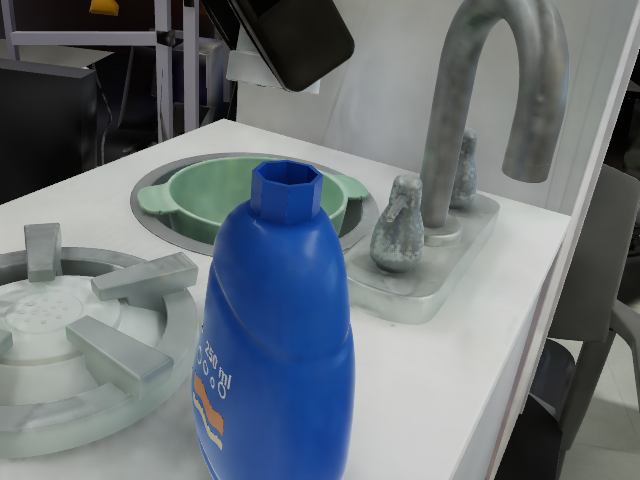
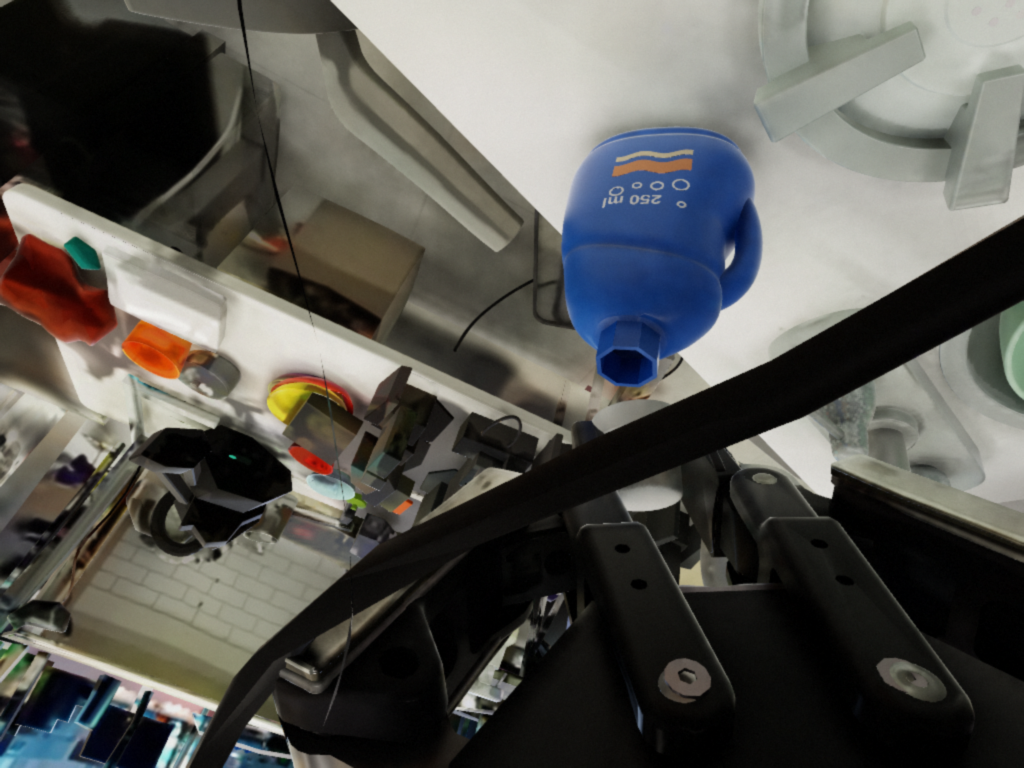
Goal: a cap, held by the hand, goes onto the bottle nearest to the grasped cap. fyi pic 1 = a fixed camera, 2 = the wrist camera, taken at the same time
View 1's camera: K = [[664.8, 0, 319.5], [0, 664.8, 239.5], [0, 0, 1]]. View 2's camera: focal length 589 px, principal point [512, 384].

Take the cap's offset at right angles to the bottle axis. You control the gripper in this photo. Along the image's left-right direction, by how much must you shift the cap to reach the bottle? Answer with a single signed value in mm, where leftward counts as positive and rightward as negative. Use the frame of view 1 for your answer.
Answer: -5.9 mm

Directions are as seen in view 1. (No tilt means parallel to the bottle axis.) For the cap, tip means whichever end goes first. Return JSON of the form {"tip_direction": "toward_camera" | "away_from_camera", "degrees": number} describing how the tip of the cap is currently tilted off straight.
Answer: {"tip_direction": "toward_camera", "degrees": 16}

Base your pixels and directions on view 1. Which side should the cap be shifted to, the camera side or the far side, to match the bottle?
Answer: The camera side, 3.4 mm.

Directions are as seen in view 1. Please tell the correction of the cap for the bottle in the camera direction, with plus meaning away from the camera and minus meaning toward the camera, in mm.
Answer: -3.4 mm

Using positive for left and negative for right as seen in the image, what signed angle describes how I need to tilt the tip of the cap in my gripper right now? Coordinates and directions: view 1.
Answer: -4°
